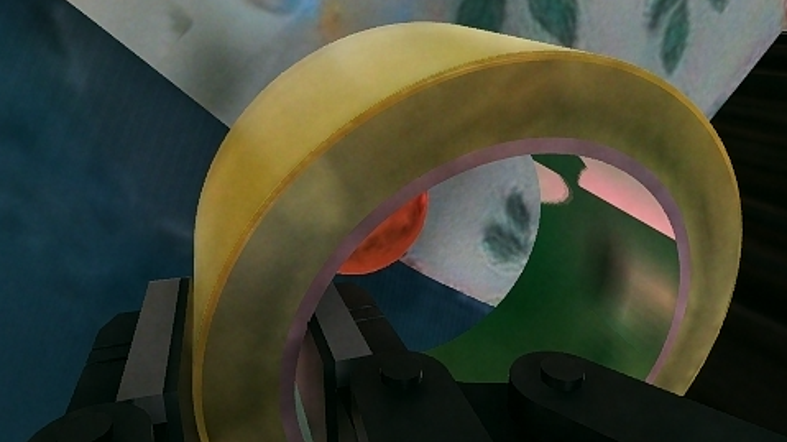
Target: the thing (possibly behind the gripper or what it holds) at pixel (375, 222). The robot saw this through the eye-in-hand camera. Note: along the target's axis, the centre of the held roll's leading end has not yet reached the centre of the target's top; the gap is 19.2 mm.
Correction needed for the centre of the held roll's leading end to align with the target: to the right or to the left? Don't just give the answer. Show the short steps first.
Leading end at (412, 238), target at (375, 222)
Gap along the axis ≈ 19.2 mm
Pushed straight on, it lands at (387, 214)
Its miss has a component of 11.5 px to the right
Scale that way ≈ 3.35 px/mm
Offset = 11.5 / 3.35 = 3.4 mm
Answer: Left
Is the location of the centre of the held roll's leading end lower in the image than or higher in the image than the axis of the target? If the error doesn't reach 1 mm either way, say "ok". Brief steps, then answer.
Leading end at (412, 238), target at (375, 222)
Gap along the axis ≈ 19.2 mm
Pushed straight on, it lands at (387, 214)
Its miss has a component of 6.7 px toward the top of the picture
Scale that way ≈ 3.29 px/mm
Offset = 6.7 / 3.29 = 2.0 mm
Answer: Higher
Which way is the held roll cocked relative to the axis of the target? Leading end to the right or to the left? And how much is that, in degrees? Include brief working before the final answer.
Leading end at (412, 238)
30 mm back along its center line: (463, 302)
If it were straight, that would be at (466, 291)
The difference has a component of 2.5 px to the left
At about 4.48 px/mm, that's 2.5 / 4.48 = 0.6 mm
Its back end leans asin(0.6 / 30) = 1° that way, so its leading end points to the right
Answer: Right, 1°
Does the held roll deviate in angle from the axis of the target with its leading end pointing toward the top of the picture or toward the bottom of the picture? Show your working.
Leading end at (412, 238)
30 mm back along its center line: (463, 302)
If it were straight, that would be at (466, 291)
The difference has a component of 11.0 px toward the bottom of the picture
At about 4.37 px/mm, that's 11.0 / 4.37 = 2.5 mm
Its back end leans asin(2.5 / 30) = 5° that way, so its leading end points toward the top of the picture
Answer: Up
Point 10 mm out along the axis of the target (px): (387, 234)
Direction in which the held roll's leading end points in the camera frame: [-0.31, -0.39, 0.87]
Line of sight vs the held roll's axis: 34°
